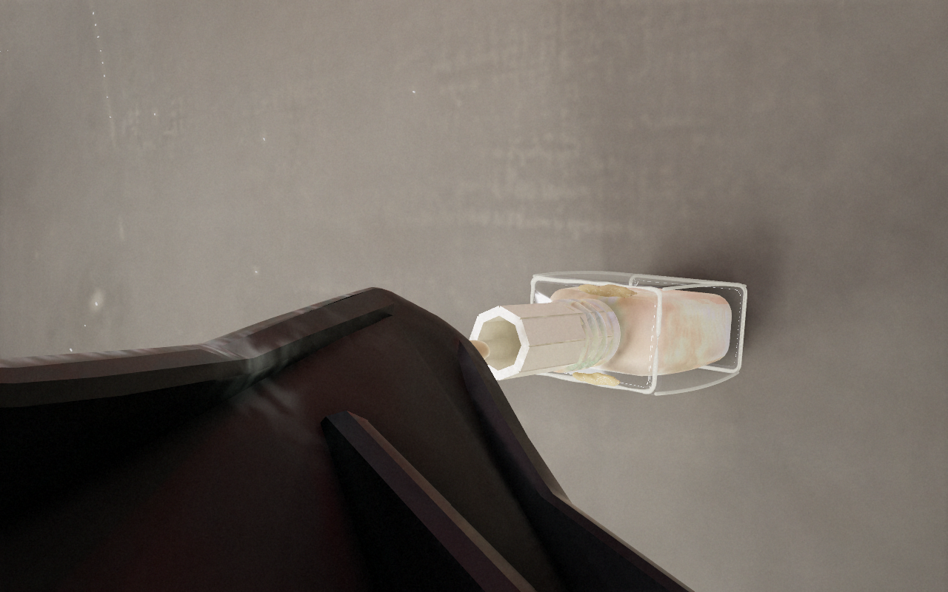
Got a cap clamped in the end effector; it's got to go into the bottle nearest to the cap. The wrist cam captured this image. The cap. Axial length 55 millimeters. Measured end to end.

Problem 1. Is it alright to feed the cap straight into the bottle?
Not yet. Swing the cap's rear end 8° up in the image and 19° away from the camera, pivoting on its leading end. Then push it straight in.
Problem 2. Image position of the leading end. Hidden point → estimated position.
(480, 347)
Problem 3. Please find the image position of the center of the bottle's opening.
(498, 343)
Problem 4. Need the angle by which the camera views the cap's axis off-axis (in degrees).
21
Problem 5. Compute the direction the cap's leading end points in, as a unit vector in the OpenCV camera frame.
[0.31, -0.13, 0.94]
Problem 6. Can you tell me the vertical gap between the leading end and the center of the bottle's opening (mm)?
5.3
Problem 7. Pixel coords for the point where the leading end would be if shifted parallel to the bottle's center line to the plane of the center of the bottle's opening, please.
(501, 344)
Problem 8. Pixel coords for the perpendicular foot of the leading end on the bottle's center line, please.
(477, 345)
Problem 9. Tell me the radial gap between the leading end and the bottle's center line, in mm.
0.6
